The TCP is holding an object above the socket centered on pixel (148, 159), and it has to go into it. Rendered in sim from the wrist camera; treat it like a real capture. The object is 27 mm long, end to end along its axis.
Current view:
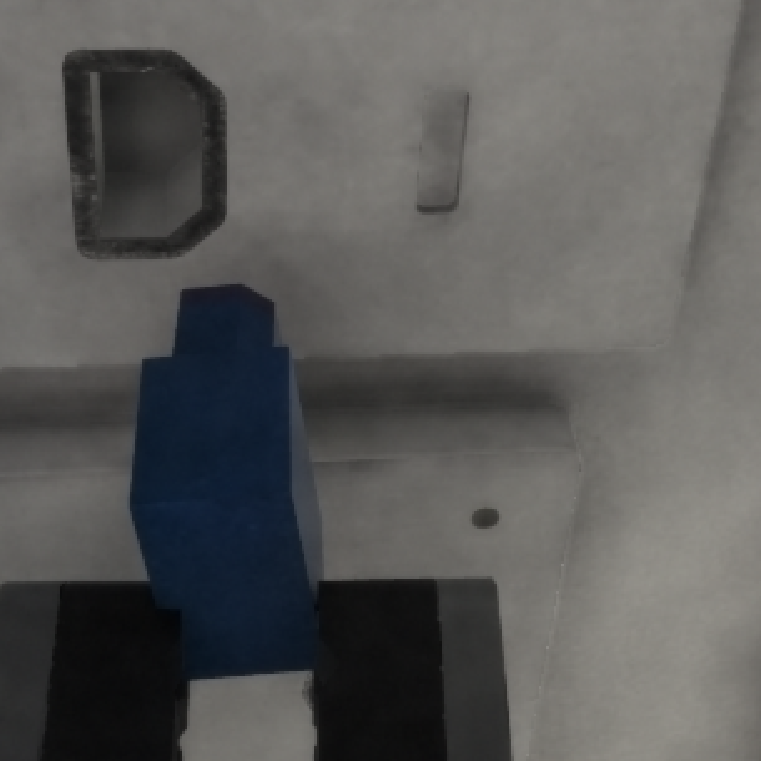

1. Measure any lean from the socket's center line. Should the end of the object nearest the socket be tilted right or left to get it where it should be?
left
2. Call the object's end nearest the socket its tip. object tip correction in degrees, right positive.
-5
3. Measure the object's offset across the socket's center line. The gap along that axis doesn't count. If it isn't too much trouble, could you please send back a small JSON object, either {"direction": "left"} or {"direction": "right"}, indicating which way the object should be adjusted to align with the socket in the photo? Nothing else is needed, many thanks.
{"direction": "left"}
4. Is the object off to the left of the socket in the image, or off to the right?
It's off to the right.
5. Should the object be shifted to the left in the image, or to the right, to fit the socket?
It should be shifted to the left.
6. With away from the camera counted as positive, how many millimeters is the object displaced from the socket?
13.3 mm
